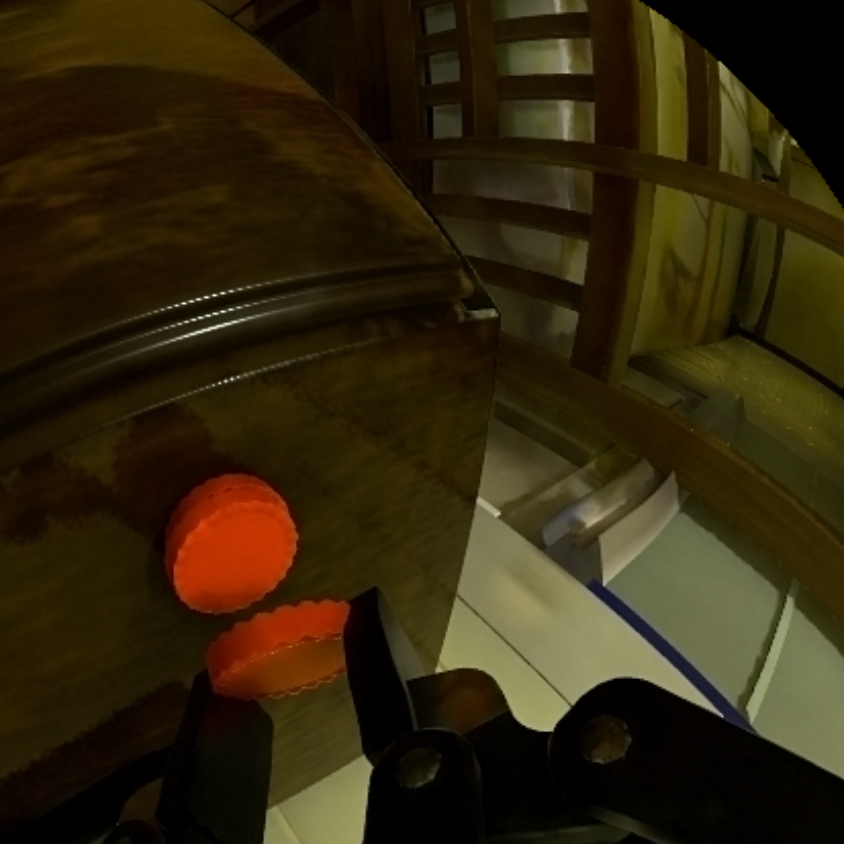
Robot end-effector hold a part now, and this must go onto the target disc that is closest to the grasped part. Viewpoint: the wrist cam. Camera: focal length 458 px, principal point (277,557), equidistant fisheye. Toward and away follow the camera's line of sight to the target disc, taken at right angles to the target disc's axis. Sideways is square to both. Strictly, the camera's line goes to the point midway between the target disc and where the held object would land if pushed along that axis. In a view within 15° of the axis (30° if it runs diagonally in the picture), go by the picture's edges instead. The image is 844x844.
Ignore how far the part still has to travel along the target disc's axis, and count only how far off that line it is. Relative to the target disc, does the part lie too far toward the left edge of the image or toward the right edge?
It lies too far toward the left edge.
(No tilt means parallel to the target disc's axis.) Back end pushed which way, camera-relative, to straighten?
Toward the camera.
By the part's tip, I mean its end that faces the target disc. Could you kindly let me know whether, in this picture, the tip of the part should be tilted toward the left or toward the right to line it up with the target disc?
The tip should be tilted toward the left.
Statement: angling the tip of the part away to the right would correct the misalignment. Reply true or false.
false
